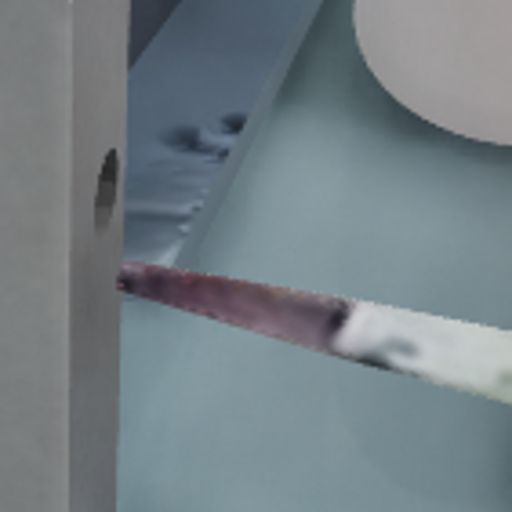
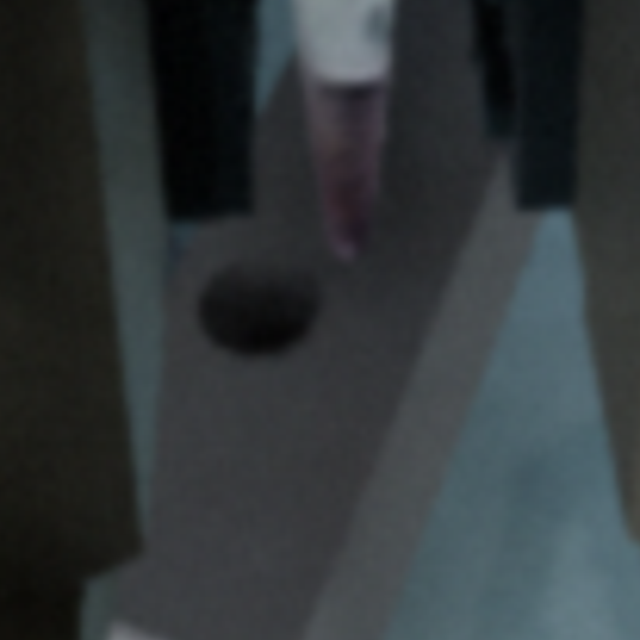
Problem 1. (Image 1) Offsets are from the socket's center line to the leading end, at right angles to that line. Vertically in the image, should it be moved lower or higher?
Higher
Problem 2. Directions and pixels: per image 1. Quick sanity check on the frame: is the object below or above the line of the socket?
Below
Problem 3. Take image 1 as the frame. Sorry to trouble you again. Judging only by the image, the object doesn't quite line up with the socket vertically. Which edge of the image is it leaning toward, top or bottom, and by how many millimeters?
Bottom, 9 mm
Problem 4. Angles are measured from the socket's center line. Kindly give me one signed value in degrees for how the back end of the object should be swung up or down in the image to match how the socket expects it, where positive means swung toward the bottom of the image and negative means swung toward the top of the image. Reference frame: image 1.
-5°
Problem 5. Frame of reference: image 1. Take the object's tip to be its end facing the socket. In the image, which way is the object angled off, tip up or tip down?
Tip up
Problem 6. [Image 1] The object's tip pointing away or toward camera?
away
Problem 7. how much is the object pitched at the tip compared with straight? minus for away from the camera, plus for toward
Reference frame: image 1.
-4°
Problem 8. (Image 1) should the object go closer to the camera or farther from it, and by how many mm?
farther from the camera, 3 mm
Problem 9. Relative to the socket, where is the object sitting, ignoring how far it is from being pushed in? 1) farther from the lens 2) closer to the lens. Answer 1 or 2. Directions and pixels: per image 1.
2
